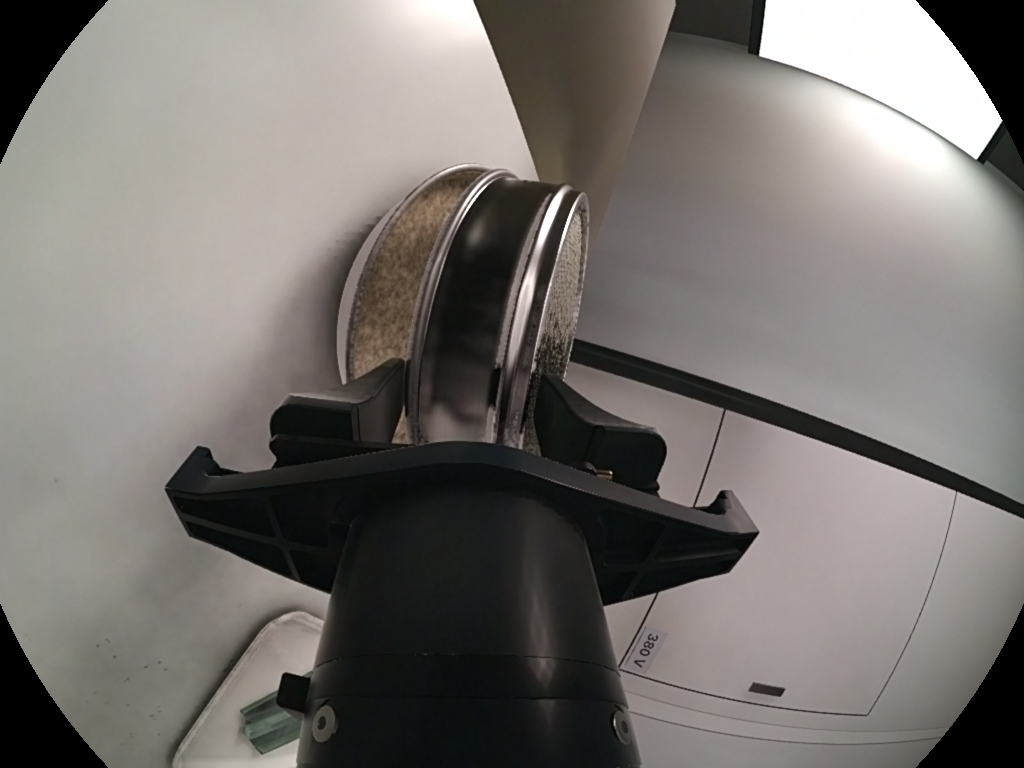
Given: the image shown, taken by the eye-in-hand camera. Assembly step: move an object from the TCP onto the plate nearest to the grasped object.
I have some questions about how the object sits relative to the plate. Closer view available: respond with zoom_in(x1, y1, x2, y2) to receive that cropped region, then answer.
zoom_in(70, 0, 700, 630)
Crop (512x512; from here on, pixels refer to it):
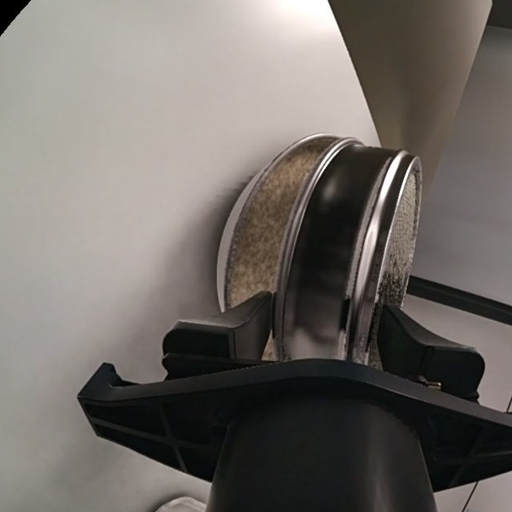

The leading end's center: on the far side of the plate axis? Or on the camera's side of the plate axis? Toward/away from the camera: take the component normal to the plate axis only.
camera's side

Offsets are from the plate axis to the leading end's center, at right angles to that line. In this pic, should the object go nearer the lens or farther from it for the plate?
Farther

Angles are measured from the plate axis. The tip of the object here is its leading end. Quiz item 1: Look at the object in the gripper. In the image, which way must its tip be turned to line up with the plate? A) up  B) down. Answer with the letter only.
A

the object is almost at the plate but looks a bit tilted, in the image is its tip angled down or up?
its tip is angled down.

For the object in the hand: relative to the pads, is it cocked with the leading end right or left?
left

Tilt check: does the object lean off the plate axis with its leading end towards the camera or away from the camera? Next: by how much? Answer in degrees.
9 degrees towards

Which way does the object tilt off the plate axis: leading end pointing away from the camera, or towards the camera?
towards

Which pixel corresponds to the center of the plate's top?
(322, 263)

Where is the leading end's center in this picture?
(337, 273)

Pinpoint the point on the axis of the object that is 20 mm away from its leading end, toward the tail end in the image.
(361, 278)

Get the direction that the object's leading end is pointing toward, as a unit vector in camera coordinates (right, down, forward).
[-0.96, -0.22, 0.20]

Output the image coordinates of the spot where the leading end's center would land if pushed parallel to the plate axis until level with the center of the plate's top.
(315, 266)

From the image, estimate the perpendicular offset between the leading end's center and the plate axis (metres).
0.012
